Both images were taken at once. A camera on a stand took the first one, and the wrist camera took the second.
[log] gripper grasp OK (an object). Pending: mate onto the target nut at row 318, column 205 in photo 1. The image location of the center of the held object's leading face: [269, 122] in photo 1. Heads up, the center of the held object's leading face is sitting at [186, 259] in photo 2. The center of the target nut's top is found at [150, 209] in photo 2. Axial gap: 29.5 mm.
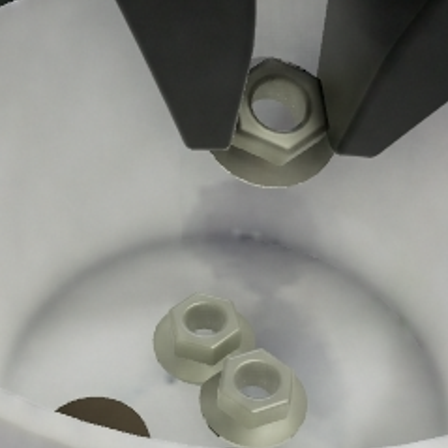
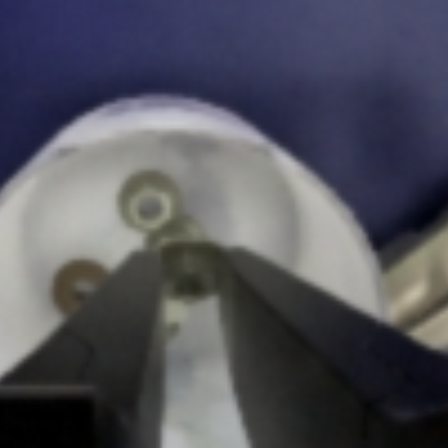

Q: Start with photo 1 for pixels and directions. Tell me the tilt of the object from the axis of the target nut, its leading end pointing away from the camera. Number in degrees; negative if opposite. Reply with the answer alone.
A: 36
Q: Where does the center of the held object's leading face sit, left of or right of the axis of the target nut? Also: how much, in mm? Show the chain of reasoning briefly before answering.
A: Leading end at [269, 122], target nut at [205, 318]
Gap along the axis ≈ 29.5 mm
Pushed straight on, it lands at [248, 311]
Its miss has a component of 42.8 px right
Scale that way ≈ 7.66 px/mm
Offset = 42.8 / 7.66 = 5.6 mm
Answer: right, 5.6 mm
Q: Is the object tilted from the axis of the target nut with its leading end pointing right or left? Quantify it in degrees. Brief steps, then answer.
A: Leading end at [269, 122]
10 mm back along its center line: [290, 85]
If it were straight, that would be at [276, 34]
The difference has a component of 14.1 px right
At about 11.51 px/mm, that's 14.1 / 11.51 = 1.2 mm
Its back end leans asin(1.2 / 10) = 7° that way, so its leading end points left
Answer: left, 7 degrees
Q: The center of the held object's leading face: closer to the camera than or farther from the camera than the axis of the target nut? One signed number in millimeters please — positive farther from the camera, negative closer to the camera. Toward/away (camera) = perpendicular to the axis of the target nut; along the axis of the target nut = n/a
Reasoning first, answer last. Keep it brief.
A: Photo 1: leading end at [269, 122], target nut at [205, 318]
Photo 2: leading end at [186, 259], target nut at [150, 209]
Let g be the gap along the axis, d the offset away from photo 1's camera, and s the offset to the right in photo 1
s ≈ 5.6 mm
In photo 1 it looks 20.0 mm out along the axis: 0.64 g + 0.77 d - 0.04 s = 20.0
In photo 2 it looks 8.2 mm out along the axis: 0.31 g - 0.94 d + 0.15 s = 8.2
Solving: g = 29.4 mm, d = 1.9 mm
Answer: 1.9
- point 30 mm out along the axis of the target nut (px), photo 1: [211, 124]
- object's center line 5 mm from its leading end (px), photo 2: [189, 287]
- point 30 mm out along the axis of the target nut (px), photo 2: [151, 267]
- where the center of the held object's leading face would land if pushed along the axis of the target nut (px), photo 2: [178, 204]
